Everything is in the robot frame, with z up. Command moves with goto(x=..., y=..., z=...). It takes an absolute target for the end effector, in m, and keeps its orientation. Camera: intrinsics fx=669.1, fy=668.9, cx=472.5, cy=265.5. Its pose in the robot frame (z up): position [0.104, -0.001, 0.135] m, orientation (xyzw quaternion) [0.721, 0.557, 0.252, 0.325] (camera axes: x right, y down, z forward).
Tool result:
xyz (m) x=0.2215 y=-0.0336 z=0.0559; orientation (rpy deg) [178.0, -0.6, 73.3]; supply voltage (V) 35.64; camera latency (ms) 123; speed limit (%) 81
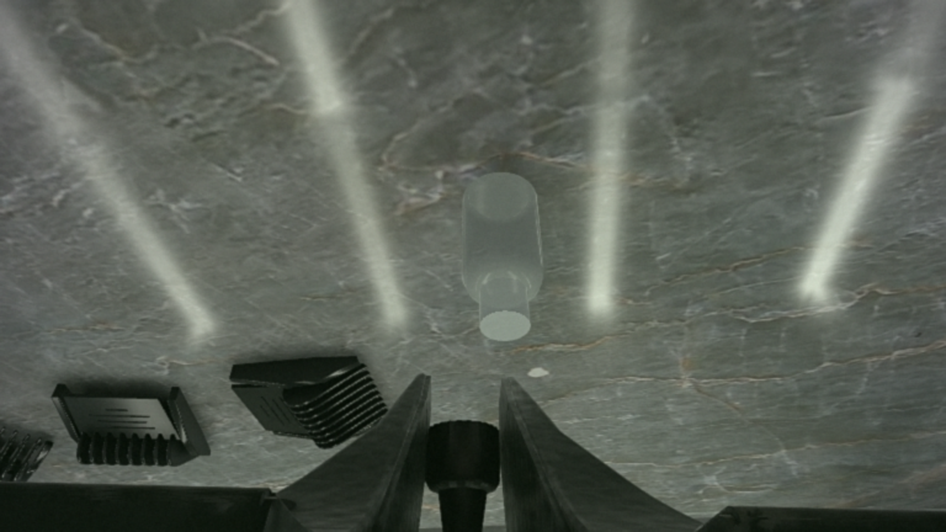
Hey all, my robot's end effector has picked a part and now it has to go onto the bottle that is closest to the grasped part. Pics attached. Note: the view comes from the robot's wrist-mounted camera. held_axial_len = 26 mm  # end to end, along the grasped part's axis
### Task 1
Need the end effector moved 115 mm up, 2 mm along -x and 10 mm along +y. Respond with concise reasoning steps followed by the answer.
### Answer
Now at x=0.2215 y=-0.0336 z=0.0559
Move by x=-0.0020 y=0.0100 z=0.1150
x: 0.2215 - 0.0020 = 0.2195
y: -0.0336 + 0.0100 = -0.0236
z: 0.0559 + 0.1150 = 0.1709
=> goto(x=0.2195, y=-0.0236, z=0.1709)
